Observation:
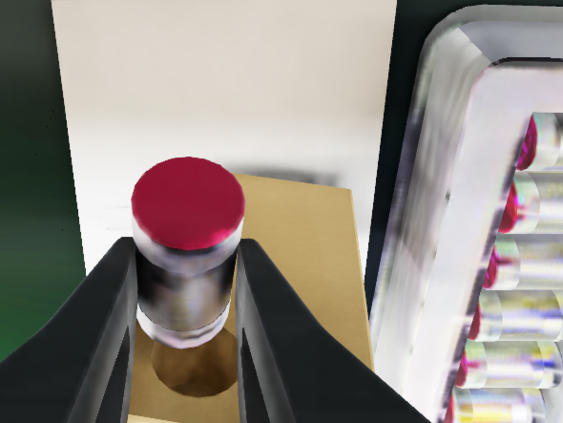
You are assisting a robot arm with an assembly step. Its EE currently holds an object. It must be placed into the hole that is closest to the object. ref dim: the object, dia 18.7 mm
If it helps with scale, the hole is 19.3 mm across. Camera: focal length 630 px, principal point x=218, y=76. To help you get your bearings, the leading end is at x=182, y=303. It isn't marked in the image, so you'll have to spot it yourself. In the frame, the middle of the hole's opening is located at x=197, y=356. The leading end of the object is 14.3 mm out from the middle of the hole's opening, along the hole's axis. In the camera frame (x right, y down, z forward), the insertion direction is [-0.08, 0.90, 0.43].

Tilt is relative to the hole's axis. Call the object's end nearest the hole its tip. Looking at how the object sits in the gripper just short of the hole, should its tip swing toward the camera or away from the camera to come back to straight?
Its tip should swing 16° toward the camera.
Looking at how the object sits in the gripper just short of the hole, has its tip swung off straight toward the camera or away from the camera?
Its tip has swung 16° away from the camera.
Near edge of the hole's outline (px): x=194, y=397
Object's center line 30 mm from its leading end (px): x=187, y=212
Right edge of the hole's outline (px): x=244, y=360
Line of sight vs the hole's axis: 41°
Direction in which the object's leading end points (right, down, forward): [-0.07, 0.75, 0.66]
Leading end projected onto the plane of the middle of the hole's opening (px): x=178, y=354
